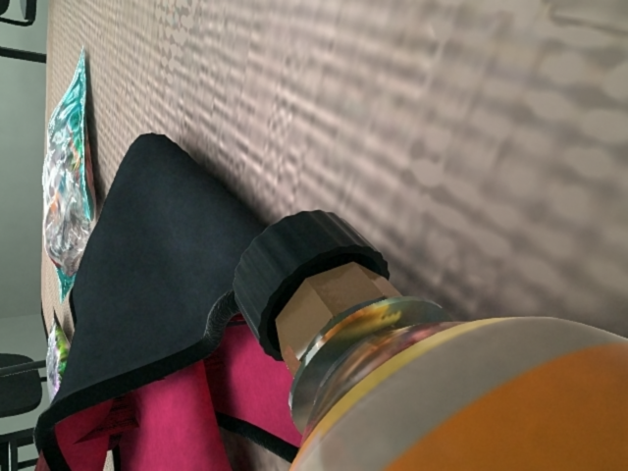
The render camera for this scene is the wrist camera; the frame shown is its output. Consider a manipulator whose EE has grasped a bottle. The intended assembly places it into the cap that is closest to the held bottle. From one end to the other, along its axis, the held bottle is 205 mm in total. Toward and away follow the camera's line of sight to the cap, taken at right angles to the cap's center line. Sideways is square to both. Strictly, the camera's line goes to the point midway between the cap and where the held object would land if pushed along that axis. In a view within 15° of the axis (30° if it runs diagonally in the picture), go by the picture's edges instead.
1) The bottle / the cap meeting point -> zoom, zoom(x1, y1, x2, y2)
zoom(160, 131, 500, 471)
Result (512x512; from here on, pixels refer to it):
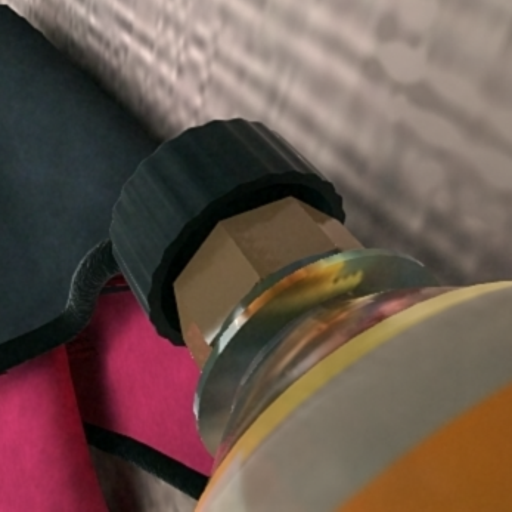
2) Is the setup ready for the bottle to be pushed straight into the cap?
Not yet. Tilt the bottle's back end 8.0° away from the camera, pivoting on its leading end. Then slide it straight in.
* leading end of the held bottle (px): (261, 279)
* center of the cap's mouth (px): (252, 265)
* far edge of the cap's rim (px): (285, 307)
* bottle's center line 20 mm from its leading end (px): (339, 386)
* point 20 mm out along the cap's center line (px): (338, 374)
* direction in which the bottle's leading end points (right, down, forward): [-0.41, -0.48, 0.78]
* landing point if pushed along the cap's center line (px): (251, 266)
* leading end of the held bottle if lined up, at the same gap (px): (262, 278)
